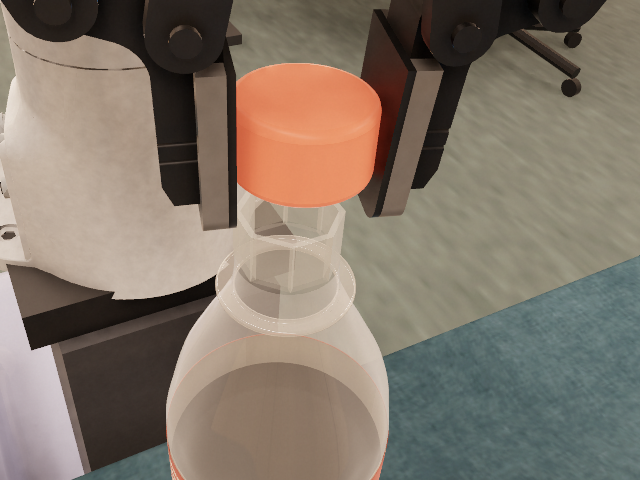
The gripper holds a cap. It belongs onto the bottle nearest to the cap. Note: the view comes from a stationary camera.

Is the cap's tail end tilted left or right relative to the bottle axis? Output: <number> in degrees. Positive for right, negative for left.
-1
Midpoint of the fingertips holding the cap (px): (296, 172)
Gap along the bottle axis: 11.7 mm
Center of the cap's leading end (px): (300, 168)
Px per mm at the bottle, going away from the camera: 2.9
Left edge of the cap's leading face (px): (229, 163)
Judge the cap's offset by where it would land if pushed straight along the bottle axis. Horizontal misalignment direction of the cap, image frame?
right
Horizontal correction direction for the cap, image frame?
left
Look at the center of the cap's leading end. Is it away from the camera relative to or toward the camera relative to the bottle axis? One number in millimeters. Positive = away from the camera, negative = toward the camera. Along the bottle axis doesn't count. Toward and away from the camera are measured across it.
-0.4
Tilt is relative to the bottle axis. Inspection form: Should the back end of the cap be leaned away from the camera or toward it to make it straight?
The back end should be leaned 2° toward the camera.
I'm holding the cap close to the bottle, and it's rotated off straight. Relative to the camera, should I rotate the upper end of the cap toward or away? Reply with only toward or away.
toward
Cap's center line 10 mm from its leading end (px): (303, 125)
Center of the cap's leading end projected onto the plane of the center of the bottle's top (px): (297, 212)
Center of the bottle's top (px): (290, 210)
